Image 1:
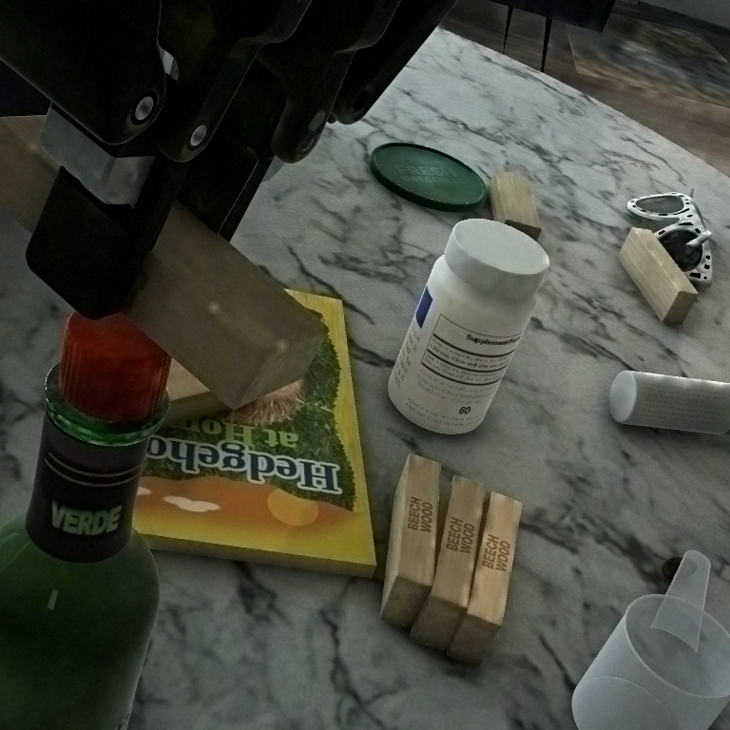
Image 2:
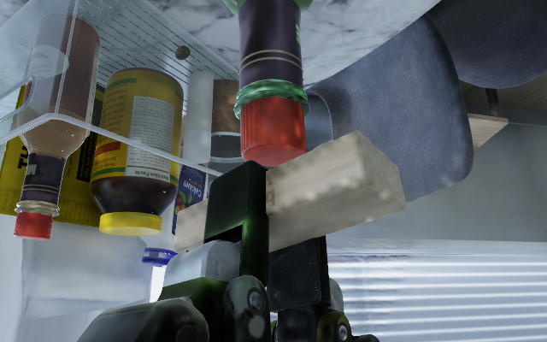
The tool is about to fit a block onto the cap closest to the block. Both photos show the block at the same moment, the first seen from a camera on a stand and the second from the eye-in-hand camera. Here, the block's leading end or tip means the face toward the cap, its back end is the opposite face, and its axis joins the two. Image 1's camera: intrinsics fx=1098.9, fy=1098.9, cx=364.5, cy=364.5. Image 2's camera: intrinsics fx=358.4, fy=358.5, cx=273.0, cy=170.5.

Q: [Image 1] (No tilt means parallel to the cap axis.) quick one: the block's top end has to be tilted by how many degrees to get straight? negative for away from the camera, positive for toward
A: +3°
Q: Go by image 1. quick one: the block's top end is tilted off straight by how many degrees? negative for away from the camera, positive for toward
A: -3°
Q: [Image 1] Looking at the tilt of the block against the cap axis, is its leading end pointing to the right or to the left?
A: left
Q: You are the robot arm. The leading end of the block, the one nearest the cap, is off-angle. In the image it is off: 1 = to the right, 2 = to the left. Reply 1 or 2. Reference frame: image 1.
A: 2
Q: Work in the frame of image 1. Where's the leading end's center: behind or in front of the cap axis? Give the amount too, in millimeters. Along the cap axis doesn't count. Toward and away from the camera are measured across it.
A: 0 mm
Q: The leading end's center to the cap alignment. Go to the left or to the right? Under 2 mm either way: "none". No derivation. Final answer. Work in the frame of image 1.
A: none
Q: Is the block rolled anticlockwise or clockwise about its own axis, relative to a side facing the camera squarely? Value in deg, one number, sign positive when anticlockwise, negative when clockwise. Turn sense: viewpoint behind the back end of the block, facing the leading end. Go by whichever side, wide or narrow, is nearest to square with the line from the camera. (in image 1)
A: -29
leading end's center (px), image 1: [133, 283]
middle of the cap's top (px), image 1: [121, 327]
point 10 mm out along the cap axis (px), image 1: [129, 289]
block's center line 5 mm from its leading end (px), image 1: [142, 264]
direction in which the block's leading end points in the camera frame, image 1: [-0.49, 0.74, 0.46]
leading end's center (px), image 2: [275, 189]
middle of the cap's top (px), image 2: [273, 156]
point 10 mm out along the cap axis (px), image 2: [274, 184]
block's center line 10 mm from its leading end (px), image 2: [275, 216]
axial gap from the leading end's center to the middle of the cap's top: 12 mm
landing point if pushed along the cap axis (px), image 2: [274, 156]
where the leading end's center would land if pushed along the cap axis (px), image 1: [123, 328]
